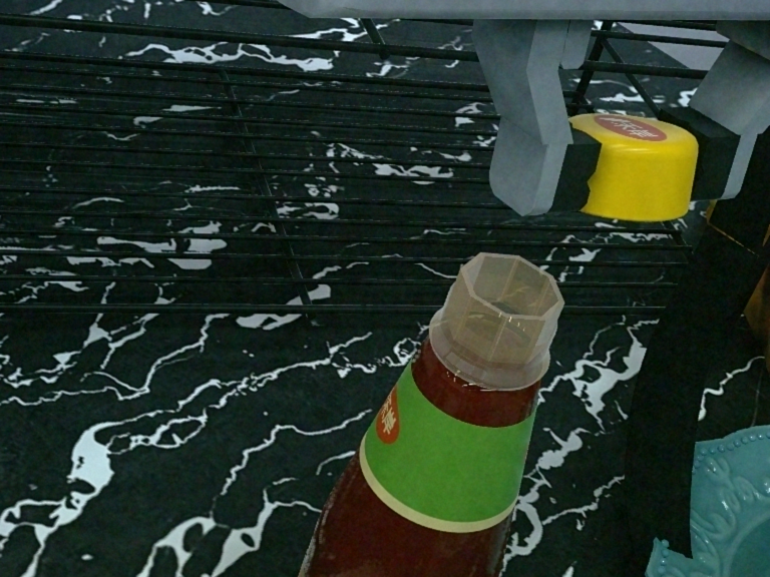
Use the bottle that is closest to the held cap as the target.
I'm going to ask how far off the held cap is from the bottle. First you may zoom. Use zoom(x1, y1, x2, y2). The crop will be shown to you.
zoom(380, 30, 760, 410)
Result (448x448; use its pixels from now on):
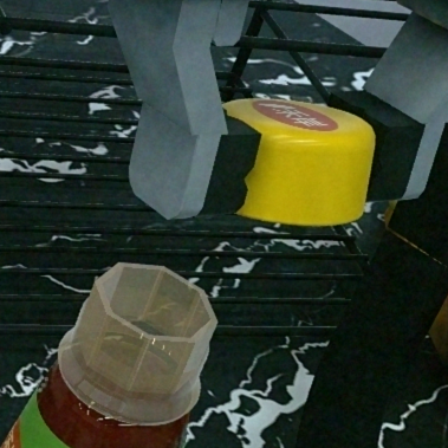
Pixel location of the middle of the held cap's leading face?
[281, 201]
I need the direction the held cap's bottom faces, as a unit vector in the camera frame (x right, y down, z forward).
[-0.09, 0.94, 0.34]
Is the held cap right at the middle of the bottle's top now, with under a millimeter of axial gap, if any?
No
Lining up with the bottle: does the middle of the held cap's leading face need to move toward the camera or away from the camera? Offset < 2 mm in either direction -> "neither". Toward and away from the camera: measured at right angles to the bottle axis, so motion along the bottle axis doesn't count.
Toward
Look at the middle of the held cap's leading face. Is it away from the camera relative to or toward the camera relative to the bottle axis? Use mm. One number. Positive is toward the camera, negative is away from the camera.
-6.5
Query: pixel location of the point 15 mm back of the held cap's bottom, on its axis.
[292, 125]
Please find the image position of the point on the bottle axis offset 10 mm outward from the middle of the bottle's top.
[171, 262]
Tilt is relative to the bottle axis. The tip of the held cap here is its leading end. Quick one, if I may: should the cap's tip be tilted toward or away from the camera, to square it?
Away
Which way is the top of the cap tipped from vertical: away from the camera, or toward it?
away
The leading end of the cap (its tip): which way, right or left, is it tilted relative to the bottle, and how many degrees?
Right, 14°
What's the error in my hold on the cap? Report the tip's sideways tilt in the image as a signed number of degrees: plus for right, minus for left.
14°
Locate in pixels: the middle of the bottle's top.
[156, 301]
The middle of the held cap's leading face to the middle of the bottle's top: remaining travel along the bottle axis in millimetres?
28.1 mm
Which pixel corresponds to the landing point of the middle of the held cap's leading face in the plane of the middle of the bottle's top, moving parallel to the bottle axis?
[232, 313]
